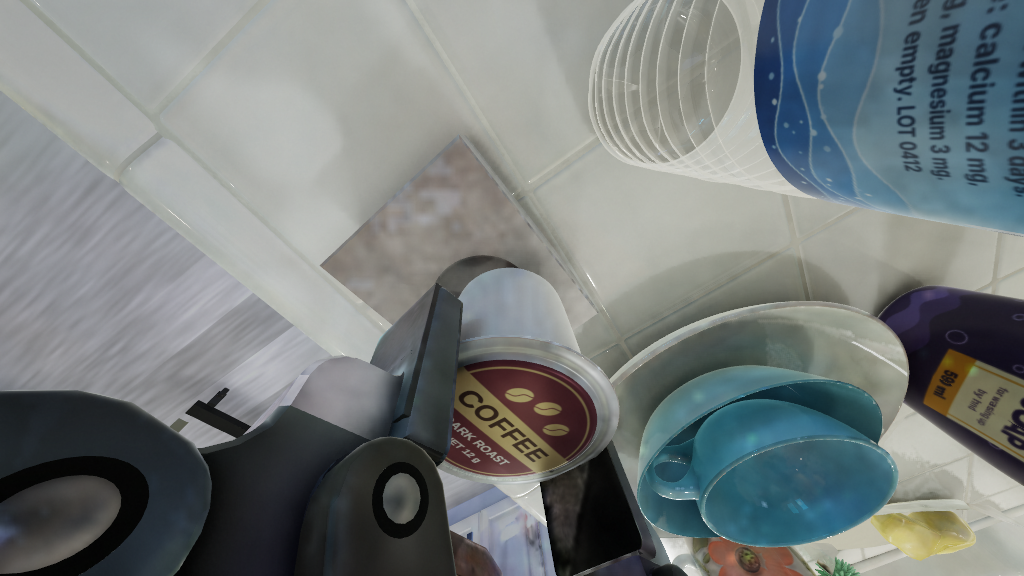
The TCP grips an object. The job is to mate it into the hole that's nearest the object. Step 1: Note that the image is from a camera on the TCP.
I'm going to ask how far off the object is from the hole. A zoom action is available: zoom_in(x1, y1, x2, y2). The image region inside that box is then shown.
zoom_in(410, 220, 690, 500)
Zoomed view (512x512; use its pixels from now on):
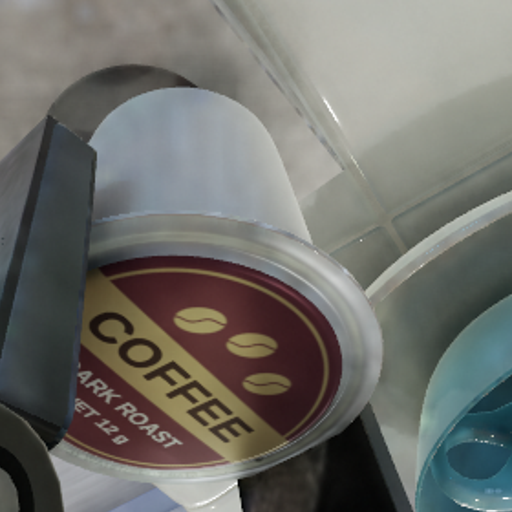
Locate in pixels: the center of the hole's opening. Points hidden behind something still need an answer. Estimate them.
[134, 153]
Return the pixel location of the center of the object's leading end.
[181, 169]
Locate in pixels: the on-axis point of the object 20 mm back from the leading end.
[180, 238]
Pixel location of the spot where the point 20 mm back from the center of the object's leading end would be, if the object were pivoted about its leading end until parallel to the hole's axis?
[190, 232]
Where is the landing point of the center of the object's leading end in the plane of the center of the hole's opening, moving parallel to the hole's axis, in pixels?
[176, 136]
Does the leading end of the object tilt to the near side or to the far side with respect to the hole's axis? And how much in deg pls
near side, 3°
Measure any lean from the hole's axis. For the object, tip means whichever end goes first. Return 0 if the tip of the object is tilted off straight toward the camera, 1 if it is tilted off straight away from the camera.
0
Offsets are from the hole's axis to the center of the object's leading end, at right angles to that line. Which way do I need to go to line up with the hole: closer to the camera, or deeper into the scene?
Deeper into the scene.
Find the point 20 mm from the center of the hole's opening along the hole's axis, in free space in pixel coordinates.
[134, 204]
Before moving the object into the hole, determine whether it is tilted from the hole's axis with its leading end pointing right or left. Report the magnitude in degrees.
right, 5°
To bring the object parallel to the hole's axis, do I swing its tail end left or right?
right
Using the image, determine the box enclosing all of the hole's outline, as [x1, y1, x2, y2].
[38, 65, 226, 229]
